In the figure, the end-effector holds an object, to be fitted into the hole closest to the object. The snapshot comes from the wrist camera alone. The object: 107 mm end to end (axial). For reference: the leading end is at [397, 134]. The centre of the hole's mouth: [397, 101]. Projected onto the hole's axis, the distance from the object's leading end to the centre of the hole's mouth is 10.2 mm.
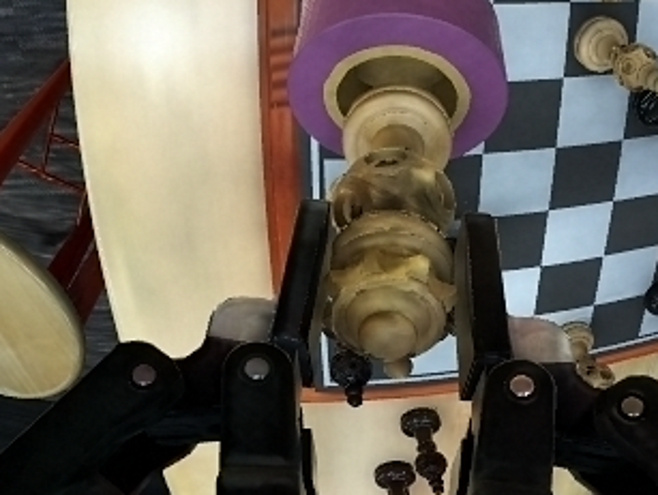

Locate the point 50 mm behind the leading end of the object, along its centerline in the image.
[398, 201]
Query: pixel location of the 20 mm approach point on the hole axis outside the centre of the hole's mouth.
[395, 145]
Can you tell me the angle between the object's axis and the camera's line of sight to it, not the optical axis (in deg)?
21°
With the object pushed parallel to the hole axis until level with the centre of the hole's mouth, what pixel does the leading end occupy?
[398, 112]
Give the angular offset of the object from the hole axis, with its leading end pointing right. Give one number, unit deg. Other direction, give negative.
-1
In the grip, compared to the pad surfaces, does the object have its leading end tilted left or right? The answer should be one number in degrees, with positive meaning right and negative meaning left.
-1
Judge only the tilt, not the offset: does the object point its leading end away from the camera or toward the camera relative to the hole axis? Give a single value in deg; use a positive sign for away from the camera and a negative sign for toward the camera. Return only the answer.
28
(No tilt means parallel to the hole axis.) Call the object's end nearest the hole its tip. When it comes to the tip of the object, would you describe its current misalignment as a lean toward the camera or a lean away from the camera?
Away
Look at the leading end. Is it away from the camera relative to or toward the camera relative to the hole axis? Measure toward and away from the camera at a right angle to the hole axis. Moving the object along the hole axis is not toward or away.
Away
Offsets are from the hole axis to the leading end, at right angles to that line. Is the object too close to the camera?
No.
